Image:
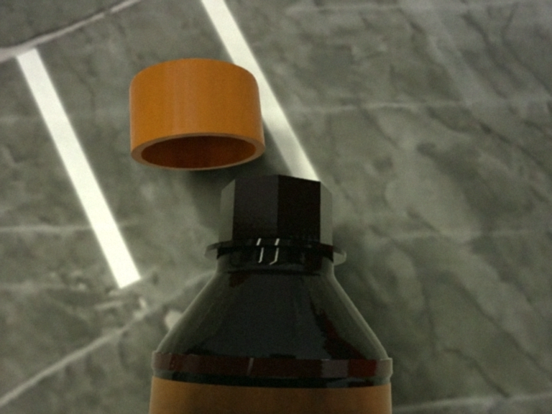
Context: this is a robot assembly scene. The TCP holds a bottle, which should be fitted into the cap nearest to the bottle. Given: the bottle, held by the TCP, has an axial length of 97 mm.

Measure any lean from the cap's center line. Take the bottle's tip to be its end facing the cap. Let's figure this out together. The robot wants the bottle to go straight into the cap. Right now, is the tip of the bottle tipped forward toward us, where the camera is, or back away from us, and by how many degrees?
Back away from us, 6 degrees.

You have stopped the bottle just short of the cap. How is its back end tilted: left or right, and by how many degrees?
Left, 7°

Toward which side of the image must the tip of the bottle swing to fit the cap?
Left

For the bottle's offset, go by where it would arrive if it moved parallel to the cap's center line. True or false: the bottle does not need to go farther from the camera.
False

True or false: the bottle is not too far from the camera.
True

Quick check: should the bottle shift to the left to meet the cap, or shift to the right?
It should shift to the left.
